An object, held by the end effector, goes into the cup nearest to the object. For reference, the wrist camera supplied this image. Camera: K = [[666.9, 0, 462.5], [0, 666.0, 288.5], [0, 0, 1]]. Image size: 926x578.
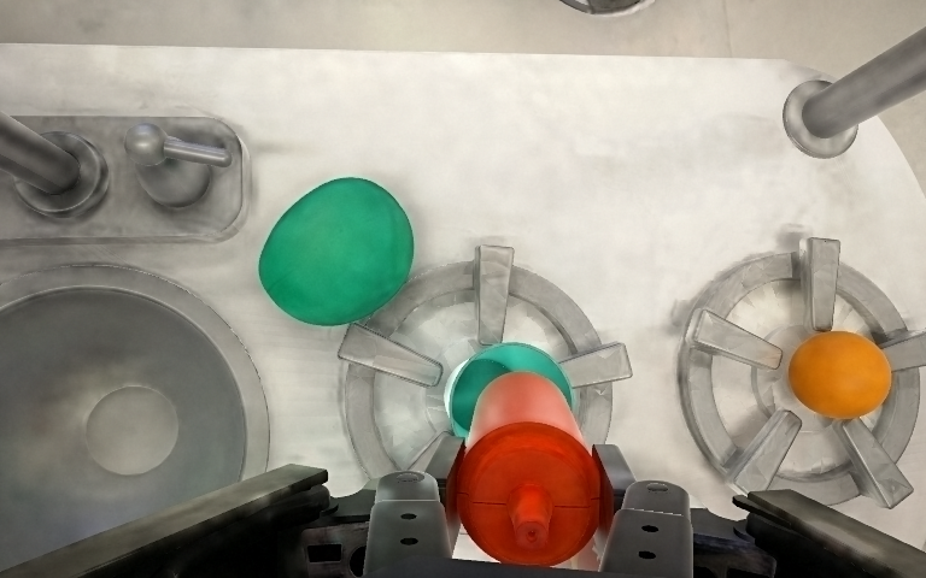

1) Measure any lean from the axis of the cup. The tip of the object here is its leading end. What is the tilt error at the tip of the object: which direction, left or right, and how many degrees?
Right, 12°

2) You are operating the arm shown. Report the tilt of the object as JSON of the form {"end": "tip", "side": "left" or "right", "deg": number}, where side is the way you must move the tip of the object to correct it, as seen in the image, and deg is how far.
{"end": "tip", "side": "left", "deg": 12}

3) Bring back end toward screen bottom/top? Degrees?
Toward screen top, 7°

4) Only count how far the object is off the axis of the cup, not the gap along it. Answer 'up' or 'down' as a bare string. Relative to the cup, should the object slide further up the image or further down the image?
up

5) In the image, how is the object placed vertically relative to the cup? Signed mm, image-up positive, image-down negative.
-4 mm

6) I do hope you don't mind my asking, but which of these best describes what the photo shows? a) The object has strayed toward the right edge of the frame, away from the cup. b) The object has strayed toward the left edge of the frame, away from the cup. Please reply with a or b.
a

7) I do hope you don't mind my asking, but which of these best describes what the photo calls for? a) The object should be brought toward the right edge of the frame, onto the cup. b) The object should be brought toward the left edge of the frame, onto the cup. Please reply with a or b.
b

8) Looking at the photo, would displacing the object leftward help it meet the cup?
Yes
